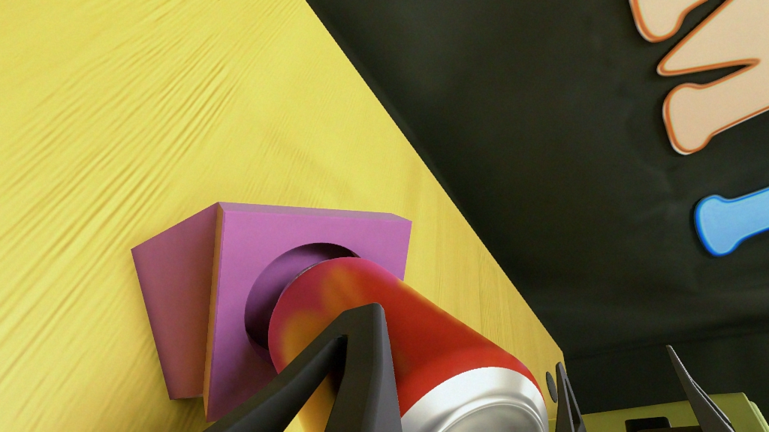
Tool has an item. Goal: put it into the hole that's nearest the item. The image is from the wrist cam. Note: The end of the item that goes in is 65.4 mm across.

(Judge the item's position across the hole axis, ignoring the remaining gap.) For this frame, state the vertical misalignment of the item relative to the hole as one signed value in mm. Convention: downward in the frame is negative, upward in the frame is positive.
-1.7 mm
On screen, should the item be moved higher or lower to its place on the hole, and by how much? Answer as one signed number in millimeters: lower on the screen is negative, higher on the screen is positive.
+1.7 mm
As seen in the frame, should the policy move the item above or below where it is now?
Above
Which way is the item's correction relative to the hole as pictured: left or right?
Left
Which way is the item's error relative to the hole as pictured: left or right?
Right
